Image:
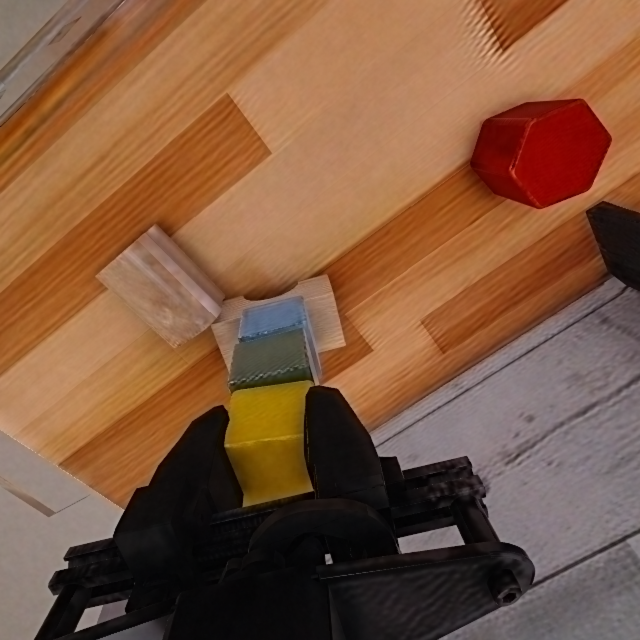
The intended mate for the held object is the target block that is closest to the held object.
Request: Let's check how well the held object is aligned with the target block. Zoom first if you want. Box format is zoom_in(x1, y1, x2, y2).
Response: zoom_in(180, 320, 380, 520)
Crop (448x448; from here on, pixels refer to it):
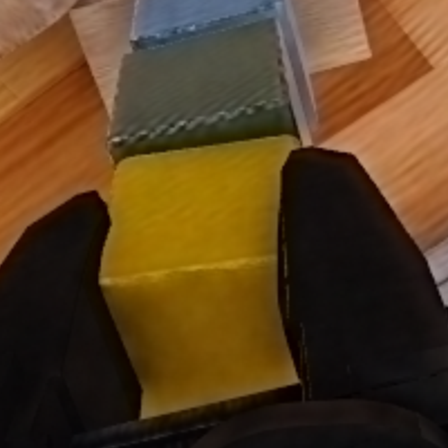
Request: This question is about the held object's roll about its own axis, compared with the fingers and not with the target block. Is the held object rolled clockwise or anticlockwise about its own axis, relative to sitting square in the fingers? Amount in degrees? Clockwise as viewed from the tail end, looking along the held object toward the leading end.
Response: 6 deg clockwise
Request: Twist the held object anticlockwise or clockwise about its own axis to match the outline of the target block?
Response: Anticlockwise
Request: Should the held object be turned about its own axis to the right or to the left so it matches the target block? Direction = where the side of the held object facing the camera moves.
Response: Left
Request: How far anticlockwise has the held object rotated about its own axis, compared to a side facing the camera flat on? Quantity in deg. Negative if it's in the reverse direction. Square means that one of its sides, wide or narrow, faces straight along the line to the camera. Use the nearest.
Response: 10
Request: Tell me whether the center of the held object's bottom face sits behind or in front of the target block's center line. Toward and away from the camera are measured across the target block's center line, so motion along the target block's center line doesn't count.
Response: Behind
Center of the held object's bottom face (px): [222, 218]
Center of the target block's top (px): [221, 195]
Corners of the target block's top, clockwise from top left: [102, 143], [290, 96], [331, 242], [158, 285]
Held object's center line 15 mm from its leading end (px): [220, 282]
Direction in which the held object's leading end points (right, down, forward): [-0.07, -0.42, 0.91]
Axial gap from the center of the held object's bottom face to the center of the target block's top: 1 mm
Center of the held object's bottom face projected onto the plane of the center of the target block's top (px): [222, 213]
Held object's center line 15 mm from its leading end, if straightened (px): [223, 282]
